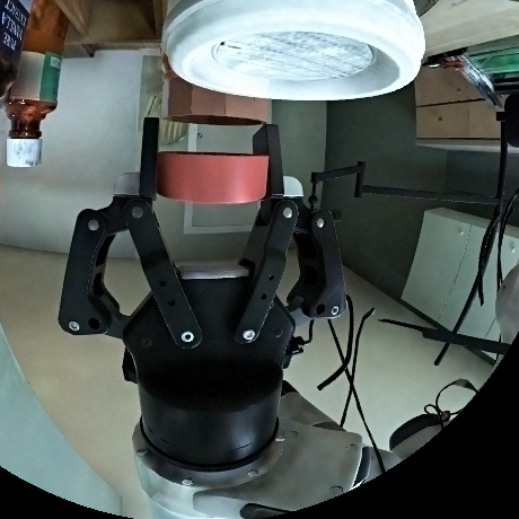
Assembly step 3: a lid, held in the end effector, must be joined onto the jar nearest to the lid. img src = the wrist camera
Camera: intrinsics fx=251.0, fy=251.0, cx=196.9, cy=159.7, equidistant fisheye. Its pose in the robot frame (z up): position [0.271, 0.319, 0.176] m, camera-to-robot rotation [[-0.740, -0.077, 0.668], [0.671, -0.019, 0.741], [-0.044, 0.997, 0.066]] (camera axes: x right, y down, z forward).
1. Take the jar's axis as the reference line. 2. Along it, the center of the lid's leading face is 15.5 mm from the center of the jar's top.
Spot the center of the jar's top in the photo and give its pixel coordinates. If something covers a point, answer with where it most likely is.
(214, 121)
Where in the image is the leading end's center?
(211, 153)
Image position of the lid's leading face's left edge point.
(155, 151)
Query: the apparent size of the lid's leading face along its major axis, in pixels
115 px
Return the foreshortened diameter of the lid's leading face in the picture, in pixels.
3 px
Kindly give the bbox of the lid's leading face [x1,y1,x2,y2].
[153, 151, 268, 155]
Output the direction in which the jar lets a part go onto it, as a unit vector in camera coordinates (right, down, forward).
[0.04, -1.00, -0.07]
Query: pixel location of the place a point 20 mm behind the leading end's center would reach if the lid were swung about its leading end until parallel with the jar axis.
(209, 193)
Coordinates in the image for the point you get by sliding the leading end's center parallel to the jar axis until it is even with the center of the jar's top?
(212, 121)
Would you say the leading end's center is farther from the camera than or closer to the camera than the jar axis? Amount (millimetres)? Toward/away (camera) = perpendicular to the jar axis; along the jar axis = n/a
Can't tell exactly from this view: somewhere between 7.0 mm closer and 17.0 mm farther. I'd look again from closer, or from another side.
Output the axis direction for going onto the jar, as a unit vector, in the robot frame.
[0.00, 0.00, -1.00]
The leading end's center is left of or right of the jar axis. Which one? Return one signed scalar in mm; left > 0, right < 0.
0.6
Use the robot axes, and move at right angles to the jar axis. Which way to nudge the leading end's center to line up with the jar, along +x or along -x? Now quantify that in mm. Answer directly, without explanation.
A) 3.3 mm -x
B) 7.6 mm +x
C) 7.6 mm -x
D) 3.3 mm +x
A
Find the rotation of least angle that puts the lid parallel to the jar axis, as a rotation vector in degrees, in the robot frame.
[0, 1, 0]
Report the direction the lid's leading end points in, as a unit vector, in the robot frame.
[0.02, 0.00, -1.00]
